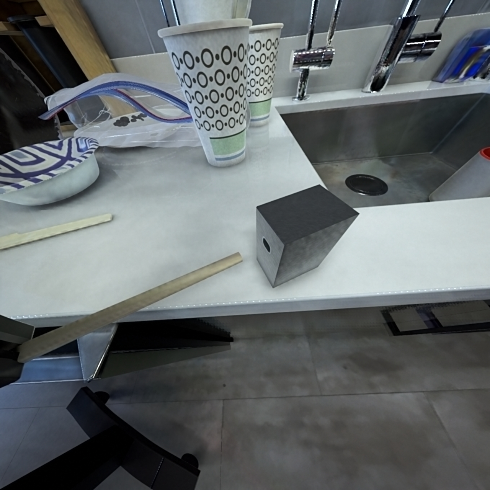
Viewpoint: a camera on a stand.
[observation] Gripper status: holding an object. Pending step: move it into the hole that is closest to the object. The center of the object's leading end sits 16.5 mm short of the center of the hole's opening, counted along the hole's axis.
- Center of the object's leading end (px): [240, 256]
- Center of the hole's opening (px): [266, 245]
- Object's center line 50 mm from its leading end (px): [134, 302]
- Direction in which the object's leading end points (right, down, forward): [0.88, -0.36, 0.32]
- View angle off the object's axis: 75°
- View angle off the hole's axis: 72°
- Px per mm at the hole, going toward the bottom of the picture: 1.8
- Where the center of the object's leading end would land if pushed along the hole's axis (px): [267, 245]
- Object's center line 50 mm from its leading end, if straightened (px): [142, 297]

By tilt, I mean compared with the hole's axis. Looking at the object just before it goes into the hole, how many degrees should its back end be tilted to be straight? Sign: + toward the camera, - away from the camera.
-8°

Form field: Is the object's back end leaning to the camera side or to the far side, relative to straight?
The back end leans 8° to the camera side.
